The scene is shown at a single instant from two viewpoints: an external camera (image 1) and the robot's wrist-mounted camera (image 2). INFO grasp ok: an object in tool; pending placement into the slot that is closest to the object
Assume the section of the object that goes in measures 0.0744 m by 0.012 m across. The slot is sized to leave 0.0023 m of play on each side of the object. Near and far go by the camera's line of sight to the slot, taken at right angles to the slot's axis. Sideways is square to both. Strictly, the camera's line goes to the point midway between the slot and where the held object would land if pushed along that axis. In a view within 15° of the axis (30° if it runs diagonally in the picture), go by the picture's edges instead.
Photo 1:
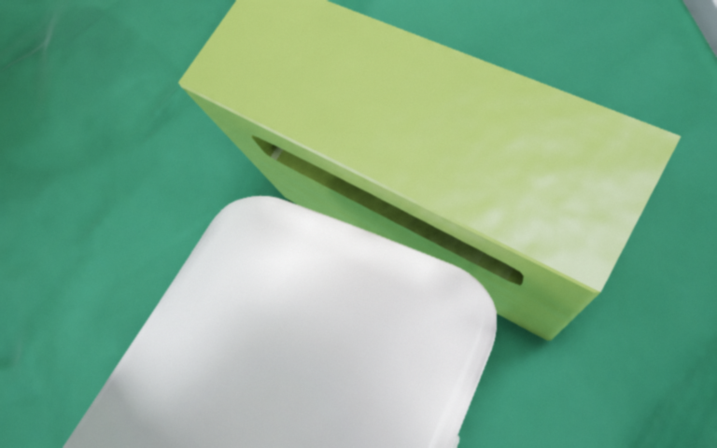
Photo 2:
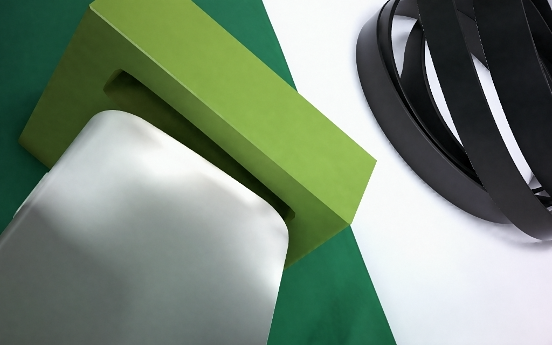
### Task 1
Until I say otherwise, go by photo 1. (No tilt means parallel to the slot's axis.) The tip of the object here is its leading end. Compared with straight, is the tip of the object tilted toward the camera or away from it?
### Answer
The tip is tilted 12.3° away from the camera.
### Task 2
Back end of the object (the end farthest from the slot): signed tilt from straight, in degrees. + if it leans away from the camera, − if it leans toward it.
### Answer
-12.3°
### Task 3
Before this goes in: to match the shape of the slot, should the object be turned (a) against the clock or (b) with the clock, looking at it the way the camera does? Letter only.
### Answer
b
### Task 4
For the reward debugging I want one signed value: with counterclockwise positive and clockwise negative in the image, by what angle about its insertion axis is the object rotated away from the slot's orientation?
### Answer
1.9°
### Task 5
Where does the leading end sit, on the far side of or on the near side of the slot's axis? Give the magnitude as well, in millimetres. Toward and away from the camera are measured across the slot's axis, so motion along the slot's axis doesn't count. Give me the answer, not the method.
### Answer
Near side, 3 mm
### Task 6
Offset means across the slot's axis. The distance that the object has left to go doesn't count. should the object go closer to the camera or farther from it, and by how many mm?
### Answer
farther from the camera, 3 mm
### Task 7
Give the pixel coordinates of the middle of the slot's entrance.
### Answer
(377, 205)
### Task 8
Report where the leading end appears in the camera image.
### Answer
(364, 236)
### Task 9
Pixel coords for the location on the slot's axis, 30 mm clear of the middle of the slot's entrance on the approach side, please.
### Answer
(315, 308)
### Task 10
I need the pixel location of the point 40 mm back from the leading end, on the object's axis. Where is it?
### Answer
(284, 388)
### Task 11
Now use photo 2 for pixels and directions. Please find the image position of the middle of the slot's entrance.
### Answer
(201, 152)
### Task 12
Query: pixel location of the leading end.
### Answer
(198, 168)
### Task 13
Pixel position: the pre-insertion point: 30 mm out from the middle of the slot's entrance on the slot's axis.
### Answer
(159, 208)
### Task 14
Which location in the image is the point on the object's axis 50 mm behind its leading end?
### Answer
(152, 273)
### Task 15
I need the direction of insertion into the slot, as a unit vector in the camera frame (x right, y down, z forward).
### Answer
[0.35, -0.60, 0.72]
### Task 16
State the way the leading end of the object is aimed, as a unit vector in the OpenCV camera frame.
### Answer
[0.15, -0.57, 0.80]
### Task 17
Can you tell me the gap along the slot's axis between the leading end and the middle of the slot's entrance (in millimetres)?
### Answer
9 mm
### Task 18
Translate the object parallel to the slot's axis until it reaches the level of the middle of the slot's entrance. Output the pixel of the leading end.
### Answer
(209, 152)
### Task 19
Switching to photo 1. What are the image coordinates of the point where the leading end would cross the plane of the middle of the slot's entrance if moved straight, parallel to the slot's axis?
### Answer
(383, 205)
